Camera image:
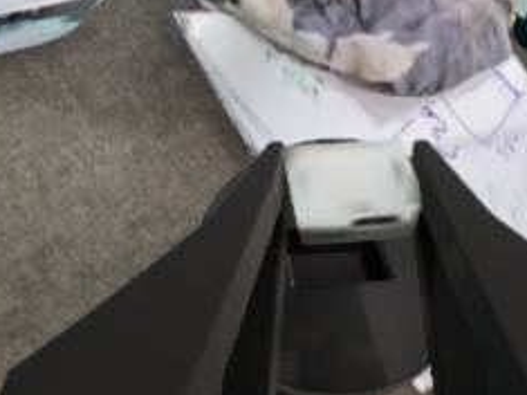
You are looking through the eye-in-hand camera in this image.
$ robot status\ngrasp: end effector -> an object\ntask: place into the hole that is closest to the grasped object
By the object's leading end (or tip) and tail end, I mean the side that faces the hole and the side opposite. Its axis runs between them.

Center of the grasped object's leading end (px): (351,210)
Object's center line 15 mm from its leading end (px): (351,180)
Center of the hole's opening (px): (336,254)
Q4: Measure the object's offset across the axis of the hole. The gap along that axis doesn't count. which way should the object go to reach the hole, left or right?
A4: left
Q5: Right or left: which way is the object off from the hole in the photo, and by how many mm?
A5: Right, 3.9 mm
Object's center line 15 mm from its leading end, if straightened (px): (351,179)
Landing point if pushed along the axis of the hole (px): (351,254)
